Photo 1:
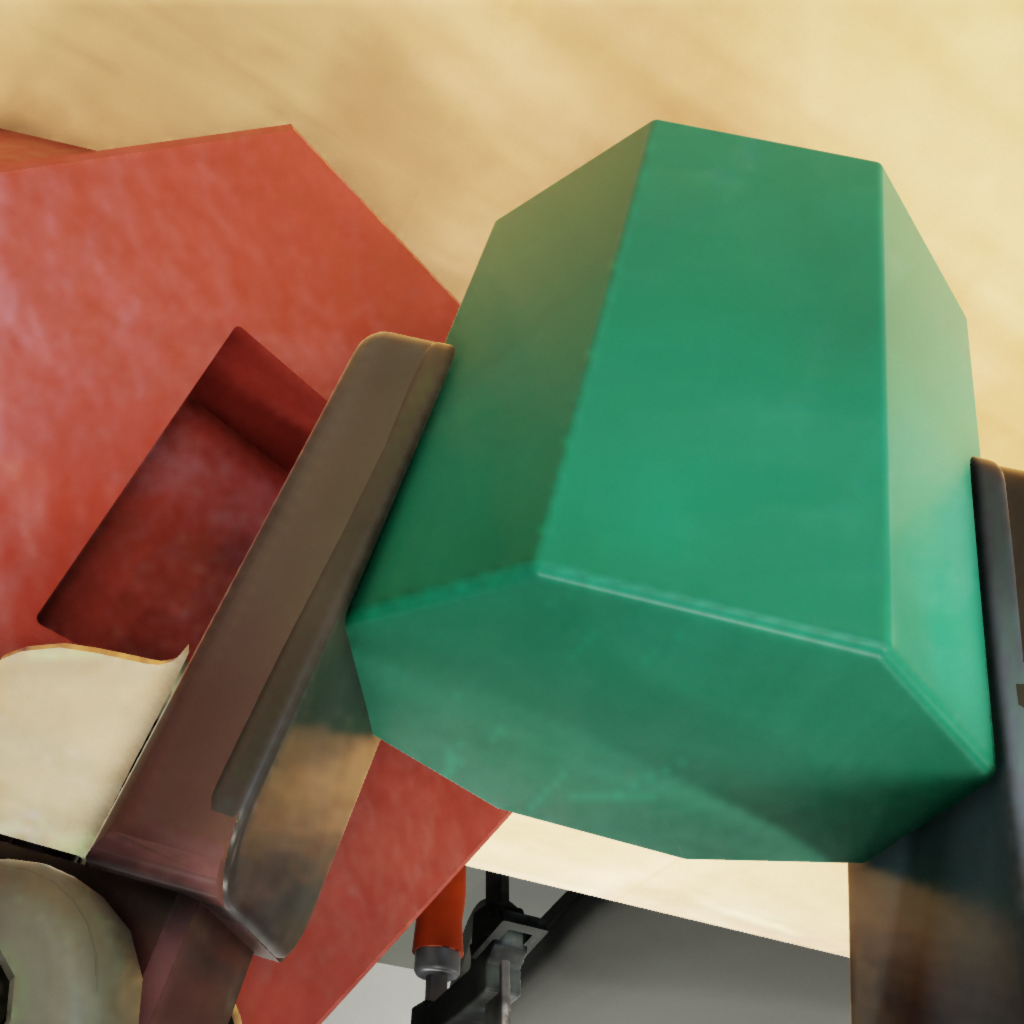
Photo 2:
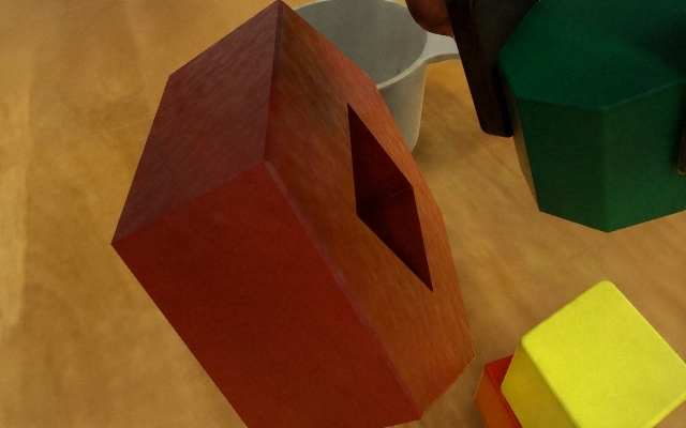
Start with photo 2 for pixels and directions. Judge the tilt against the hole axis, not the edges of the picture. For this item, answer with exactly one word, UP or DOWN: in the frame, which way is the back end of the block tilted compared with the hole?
DOWN
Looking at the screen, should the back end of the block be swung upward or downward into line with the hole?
upward
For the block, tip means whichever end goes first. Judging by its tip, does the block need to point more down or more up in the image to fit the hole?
down
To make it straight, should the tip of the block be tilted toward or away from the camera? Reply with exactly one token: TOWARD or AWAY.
AWAY
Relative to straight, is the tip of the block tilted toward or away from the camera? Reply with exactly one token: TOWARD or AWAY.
TOWARD
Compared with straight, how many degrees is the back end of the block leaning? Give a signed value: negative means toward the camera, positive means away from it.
+6°
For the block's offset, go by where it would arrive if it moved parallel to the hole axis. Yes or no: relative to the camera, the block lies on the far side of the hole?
No
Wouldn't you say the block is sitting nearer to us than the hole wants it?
Yes
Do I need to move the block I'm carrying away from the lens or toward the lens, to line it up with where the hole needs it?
I need to move it away from the lens.
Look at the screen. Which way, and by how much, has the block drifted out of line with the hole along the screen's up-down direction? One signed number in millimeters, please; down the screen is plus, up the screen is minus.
-1 mm
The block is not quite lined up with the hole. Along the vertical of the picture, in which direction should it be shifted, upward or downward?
Downward
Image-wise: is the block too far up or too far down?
Too far up
